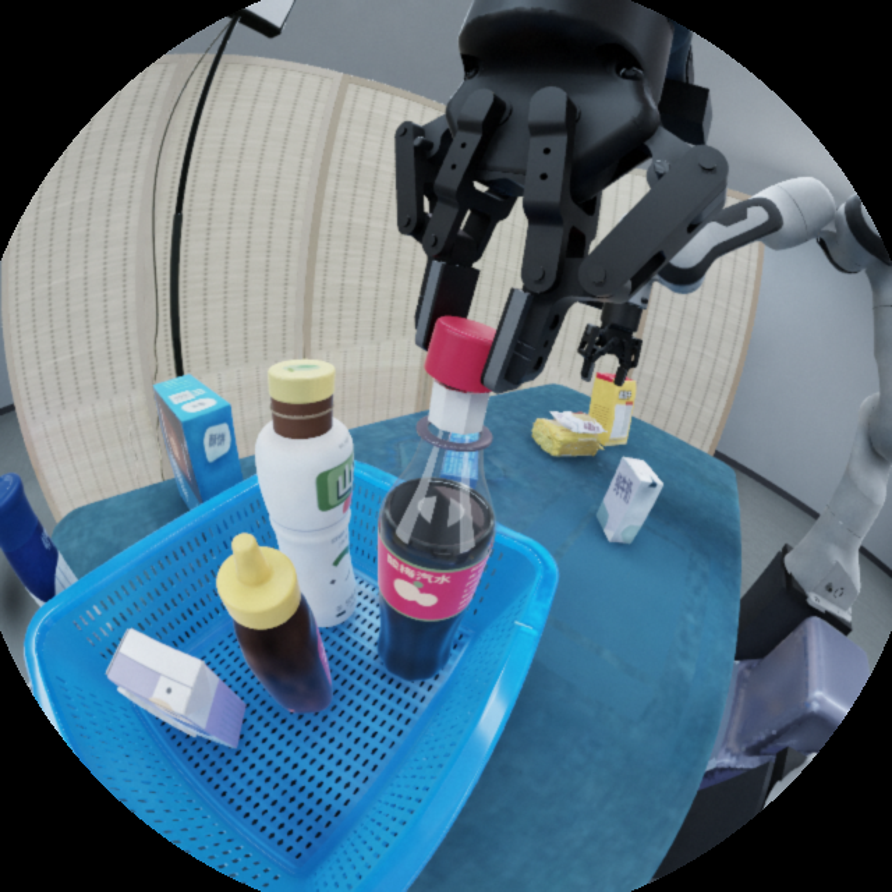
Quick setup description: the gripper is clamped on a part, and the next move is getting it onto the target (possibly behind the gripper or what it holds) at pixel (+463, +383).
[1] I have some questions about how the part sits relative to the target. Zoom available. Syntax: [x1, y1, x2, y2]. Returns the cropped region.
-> [380, 300, 520, 440]
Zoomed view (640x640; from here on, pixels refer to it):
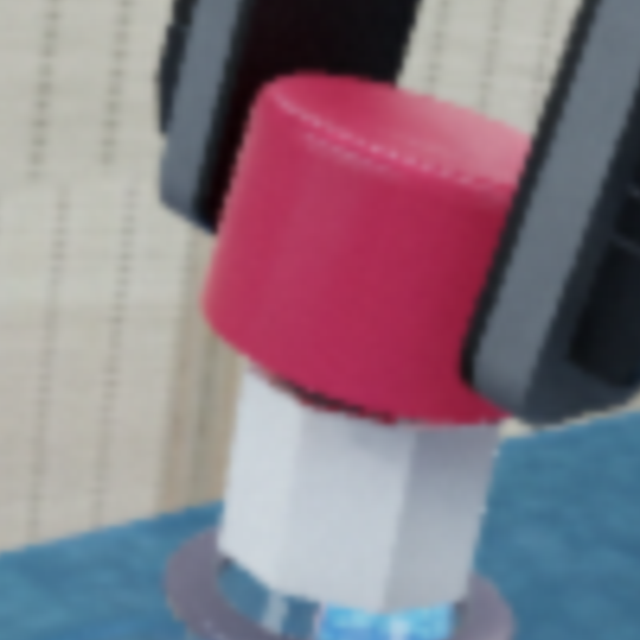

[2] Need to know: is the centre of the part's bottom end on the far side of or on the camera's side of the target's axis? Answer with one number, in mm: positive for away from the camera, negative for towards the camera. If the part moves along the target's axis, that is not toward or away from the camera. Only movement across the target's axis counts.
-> -3.0

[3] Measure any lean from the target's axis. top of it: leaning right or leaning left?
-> right

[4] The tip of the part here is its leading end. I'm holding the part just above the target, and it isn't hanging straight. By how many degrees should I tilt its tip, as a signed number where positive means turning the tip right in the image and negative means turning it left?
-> 7.7°

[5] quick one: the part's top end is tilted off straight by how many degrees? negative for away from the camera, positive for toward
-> +5.1°

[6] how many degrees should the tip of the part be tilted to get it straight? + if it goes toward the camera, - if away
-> +5.1°
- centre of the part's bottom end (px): (366, 340)
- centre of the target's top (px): (380, 382)
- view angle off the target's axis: 73.1°
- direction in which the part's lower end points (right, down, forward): [-0.27, 0.79, 0.54]
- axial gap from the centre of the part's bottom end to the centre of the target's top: 4.5 mm
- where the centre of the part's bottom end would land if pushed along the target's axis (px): (357, 387)
